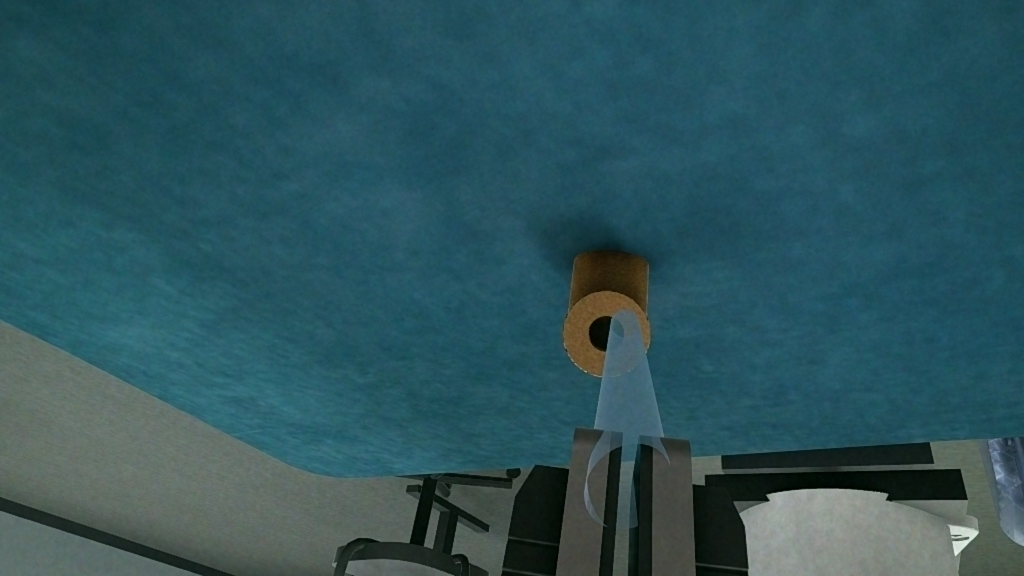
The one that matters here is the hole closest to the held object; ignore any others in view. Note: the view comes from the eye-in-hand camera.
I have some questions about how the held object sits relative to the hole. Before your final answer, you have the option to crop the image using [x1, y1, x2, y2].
[580, 270, 690, 380]
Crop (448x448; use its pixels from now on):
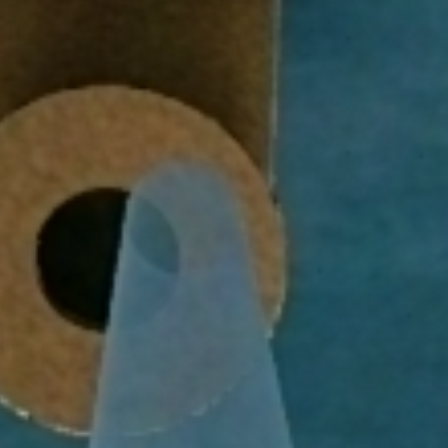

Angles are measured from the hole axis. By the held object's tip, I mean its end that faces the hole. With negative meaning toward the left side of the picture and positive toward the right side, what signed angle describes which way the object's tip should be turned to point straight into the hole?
-2°

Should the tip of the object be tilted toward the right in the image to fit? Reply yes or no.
no

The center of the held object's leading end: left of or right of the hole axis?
Right

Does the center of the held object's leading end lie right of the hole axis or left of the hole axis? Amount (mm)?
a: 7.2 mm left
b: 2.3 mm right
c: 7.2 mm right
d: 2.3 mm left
c

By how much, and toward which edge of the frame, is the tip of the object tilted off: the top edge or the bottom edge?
4° toward the top edge

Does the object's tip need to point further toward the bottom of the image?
Yes

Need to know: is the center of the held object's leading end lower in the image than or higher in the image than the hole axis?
Higher

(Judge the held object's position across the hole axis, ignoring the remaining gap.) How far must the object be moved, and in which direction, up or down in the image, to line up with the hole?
4.7 mm down
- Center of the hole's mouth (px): (106, 260)
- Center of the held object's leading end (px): (183, 217)
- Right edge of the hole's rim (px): (180, 260)
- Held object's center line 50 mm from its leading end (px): (185, 290)
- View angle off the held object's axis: 6°
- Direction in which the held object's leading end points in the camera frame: [0.16, -0.06, 0.98]

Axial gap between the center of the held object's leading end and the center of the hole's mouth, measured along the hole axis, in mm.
Unclear from nearly end-on: probably 0 to 12 mm. A side view would settle it.
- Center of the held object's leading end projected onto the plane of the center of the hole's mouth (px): (180, 213)
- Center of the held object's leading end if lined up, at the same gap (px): (106, 265)
